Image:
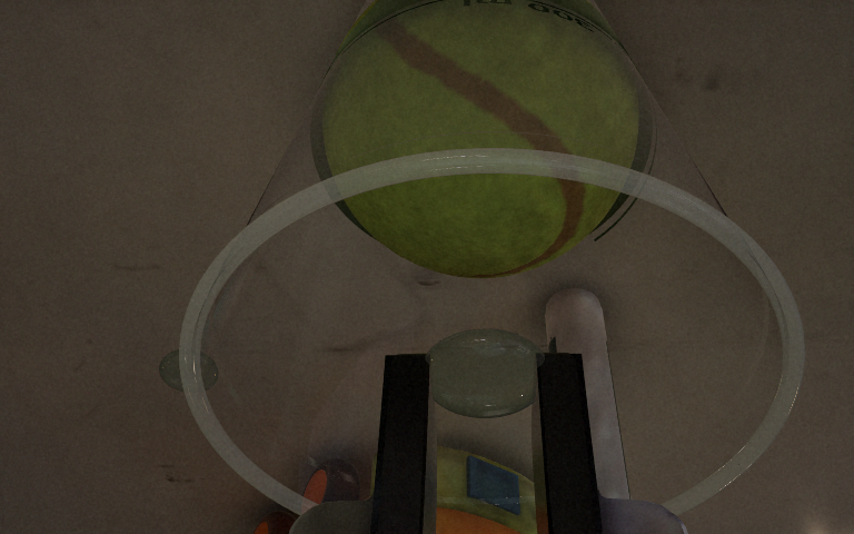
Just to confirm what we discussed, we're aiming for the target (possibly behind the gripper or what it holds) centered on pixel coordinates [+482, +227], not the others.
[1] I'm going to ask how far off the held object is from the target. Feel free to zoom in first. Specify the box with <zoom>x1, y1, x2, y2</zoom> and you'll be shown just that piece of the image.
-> <zoom>350, 110, 700, 460</zoom>
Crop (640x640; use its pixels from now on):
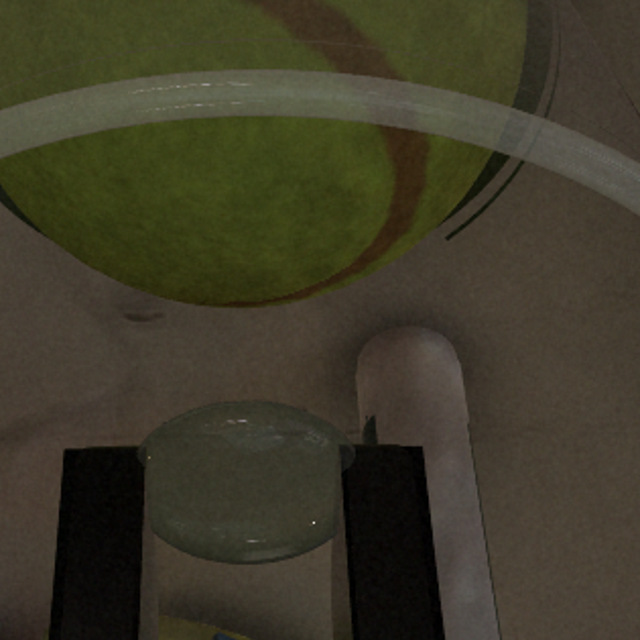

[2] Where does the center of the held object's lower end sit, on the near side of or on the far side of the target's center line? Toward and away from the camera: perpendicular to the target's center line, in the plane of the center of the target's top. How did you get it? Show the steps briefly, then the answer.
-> Leading end at (245, 456), target at (241, 214)
Gap along the axis ≈ 30.4 mm
Pushed straight on, it lands at (238, 225)
Its miss has a component of 11.2 px to the far side
Scale that way ≈ 7.35 px/mm
Offset = 11.2 / 7.35 = 1.5 mm
Answer: far side

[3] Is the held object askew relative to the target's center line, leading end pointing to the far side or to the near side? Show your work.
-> If it were straight, the held object would be seen about 50° from end-on
It's seen about 55° from end-on
Its back end leans 55 - 50 = 5° to the far side, so its leading end points to the near side
Answer: near side
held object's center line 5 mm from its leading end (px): (246, 503)
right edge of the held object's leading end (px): (358, 454)
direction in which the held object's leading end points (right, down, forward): [0.02, -0.76, 0.65]
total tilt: 5 deg
